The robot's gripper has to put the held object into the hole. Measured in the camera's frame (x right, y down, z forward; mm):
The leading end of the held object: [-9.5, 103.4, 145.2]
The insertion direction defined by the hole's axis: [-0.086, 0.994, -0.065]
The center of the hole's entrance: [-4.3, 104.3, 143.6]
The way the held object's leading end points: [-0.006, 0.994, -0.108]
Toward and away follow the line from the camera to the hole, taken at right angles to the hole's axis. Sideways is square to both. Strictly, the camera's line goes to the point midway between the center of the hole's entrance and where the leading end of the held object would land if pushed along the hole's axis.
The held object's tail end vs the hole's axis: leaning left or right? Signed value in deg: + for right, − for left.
-5
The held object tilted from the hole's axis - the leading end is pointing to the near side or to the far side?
near side
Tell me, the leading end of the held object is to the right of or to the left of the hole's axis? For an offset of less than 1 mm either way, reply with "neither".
left
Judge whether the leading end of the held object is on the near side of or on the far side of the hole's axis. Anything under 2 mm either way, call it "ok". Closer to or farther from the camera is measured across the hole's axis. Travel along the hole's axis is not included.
ok
